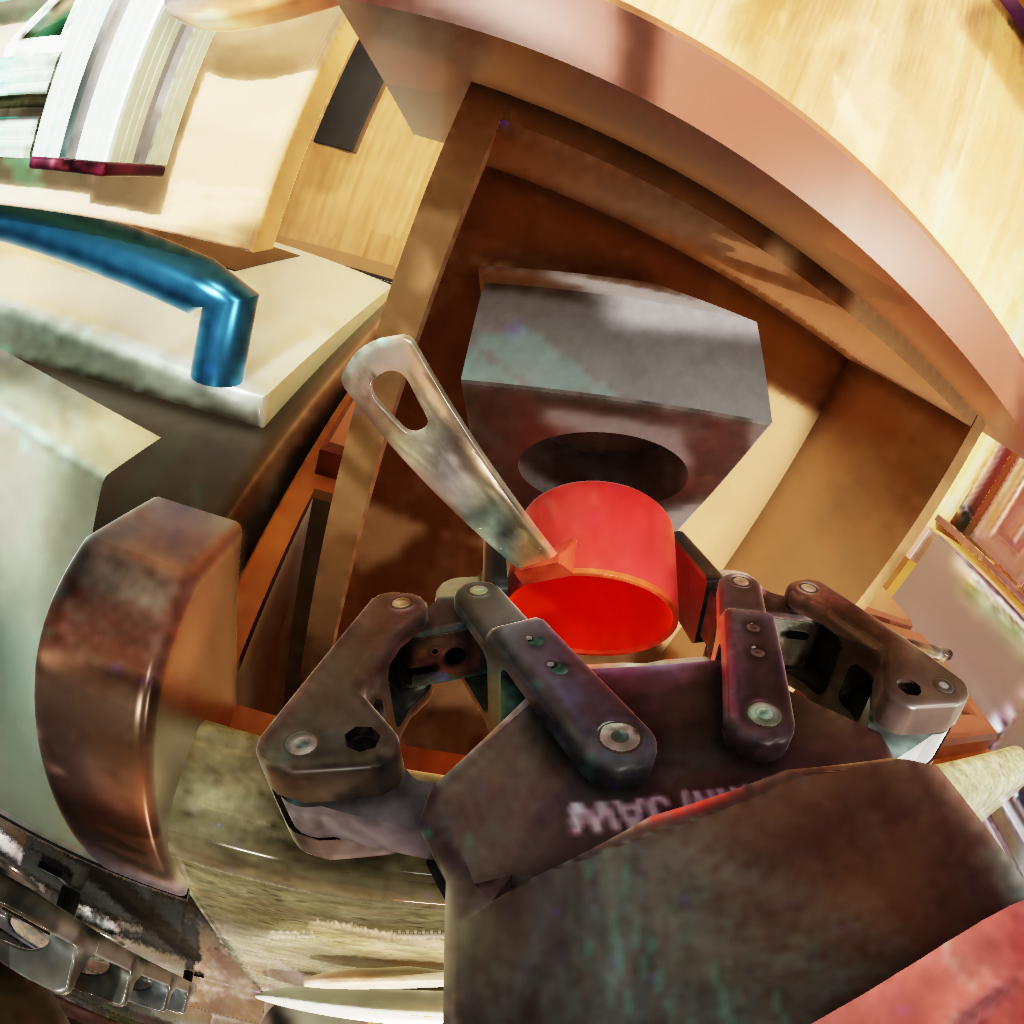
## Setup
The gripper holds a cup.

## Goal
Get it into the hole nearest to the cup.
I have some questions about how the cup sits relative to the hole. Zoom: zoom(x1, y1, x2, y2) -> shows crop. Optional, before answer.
zoom(460, 430, 790, 760)
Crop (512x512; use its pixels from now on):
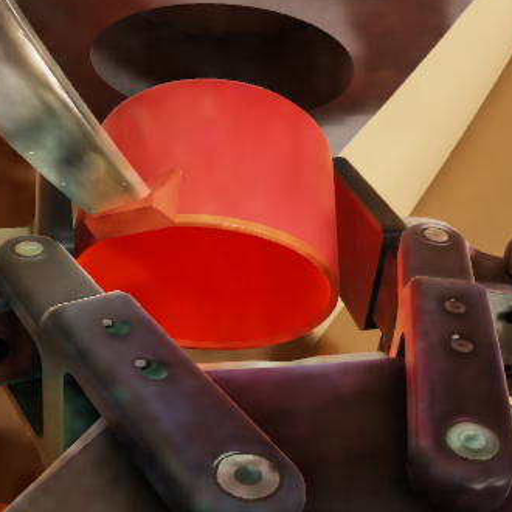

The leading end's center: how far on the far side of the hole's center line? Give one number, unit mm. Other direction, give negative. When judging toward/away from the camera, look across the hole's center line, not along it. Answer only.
16.7

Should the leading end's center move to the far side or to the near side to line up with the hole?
Near side

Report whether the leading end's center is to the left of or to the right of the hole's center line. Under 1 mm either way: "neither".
neither

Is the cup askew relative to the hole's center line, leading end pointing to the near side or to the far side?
Far side

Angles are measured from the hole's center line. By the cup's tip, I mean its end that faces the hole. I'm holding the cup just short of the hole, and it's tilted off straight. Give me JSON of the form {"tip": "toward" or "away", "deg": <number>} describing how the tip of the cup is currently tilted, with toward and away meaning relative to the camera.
{"tip": "away", "deg": 18}

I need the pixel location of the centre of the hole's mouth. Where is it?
(221, 70)

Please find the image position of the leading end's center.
(213, 150)

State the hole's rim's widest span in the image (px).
265 px

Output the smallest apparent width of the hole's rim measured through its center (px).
115 px

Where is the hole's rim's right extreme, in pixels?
(352, 80)

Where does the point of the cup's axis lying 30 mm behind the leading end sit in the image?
(202, 272)

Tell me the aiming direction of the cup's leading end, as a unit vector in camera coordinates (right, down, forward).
[0.17, -0.77, 0.61]

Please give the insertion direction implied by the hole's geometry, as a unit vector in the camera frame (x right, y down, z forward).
[0.13, -0.93, 0.34]

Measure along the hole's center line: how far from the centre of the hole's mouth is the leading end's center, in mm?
11.3 mm

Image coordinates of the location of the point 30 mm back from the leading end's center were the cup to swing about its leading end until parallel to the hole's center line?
(200, 287)

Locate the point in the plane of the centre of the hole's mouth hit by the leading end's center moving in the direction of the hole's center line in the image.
(217, 102)
